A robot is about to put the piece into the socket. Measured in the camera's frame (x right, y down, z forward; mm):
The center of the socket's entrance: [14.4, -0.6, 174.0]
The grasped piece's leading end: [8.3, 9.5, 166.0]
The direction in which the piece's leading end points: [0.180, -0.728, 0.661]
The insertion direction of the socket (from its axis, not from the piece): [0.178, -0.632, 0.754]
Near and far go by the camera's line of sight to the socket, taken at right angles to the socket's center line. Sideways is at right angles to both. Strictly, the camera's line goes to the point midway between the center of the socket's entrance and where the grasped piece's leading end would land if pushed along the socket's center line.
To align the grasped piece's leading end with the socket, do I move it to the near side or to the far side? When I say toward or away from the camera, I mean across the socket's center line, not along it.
near side
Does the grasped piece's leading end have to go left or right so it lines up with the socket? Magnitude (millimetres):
3 mm right
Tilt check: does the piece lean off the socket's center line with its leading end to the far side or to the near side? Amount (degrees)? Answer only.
8° to the near side
